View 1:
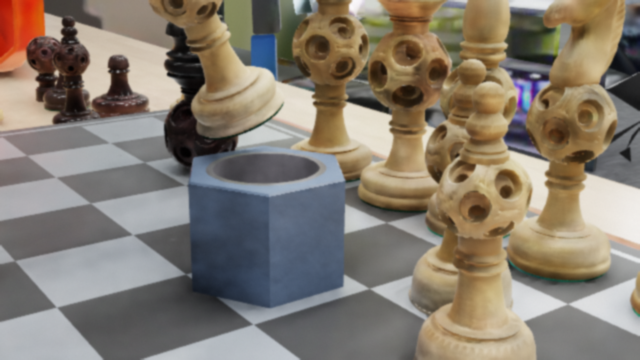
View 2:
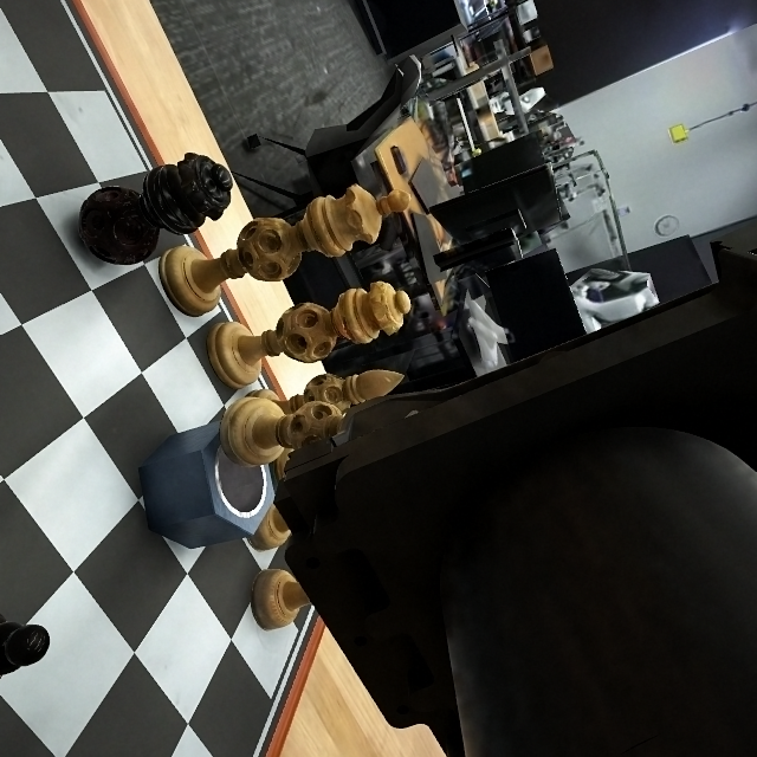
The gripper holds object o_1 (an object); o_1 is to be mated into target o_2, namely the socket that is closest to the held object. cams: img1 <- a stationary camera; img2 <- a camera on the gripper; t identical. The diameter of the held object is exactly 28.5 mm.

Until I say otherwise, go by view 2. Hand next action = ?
Tilt the object's tail end 9 deg toward the top of the picture and 21 deg away from the viewer, pivoting on its leading end. Move the object 16.7 mm toward the bottom of the picture and 5.4 mm away from the viewer. Then push it straight in.

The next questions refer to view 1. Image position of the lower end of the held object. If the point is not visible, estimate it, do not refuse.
[241, 114]

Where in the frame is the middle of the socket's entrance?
[266, 167]

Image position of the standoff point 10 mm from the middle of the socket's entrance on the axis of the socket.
[265, 134]

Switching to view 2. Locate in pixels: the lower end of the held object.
[248, 431]

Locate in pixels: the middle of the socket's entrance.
[241, 475]

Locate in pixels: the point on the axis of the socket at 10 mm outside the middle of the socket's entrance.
[261, 470]

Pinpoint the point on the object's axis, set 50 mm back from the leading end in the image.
[334, 429]

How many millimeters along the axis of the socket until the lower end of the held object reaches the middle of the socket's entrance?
12.2 mm

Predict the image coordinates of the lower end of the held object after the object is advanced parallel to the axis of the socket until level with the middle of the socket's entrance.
[224, 438]

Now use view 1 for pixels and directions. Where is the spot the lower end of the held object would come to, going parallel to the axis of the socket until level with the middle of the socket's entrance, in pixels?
[242, 153]
